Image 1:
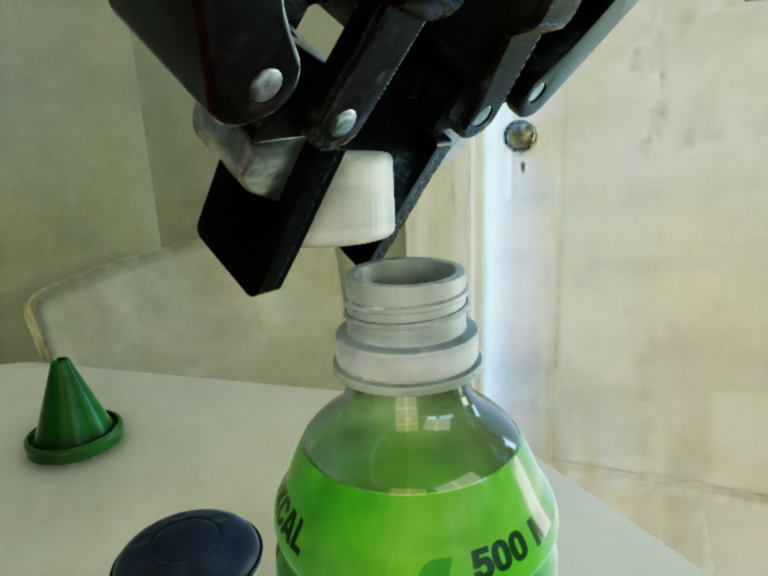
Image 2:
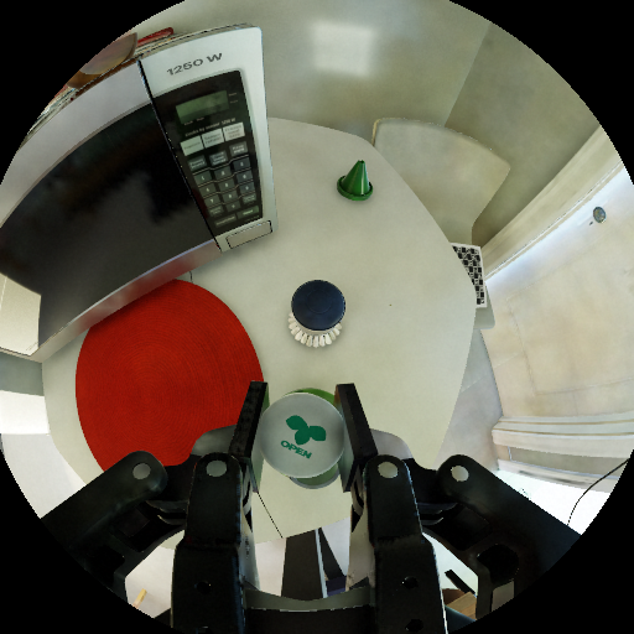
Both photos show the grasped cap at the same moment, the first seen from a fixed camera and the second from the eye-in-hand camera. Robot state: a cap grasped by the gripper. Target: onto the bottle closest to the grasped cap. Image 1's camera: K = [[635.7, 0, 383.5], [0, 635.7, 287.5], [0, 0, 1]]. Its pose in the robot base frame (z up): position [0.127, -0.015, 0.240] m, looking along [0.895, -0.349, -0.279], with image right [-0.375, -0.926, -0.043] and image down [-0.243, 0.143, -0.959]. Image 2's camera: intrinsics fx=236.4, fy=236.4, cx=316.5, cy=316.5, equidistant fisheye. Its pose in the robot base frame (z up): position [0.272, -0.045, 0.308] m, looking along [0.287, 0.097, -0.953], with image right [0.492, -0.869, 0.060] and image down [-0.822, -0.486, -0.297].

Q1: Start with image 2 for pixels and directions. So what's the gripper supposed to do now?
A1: Move the cap 5.3 mm to the right and 17.1 mm toward the bottom of the picture. Then slide it straight on.
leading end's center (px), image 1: (326, 235)
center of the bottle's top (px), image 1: (405, 270)
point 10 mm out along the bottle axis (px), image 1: (403, 223)
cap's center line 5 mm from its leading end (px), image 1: (325, 212)
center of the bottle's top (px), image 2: (313, 464)
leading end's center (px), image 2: (301, 429)
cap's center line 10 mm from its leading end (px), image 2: (301, 434)
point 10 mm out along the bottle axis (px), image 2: (315, 471)
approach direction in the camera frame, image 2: [-0.06, 0.30, 0.95]
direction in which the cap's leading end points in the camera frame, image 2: [-0.08, 0.30, 0.95]
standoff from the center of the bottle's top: 6.8 mm
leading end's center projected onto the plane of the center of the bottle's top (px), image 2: (301, 426)
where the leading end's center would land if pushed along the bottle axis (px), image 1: (328, 265)
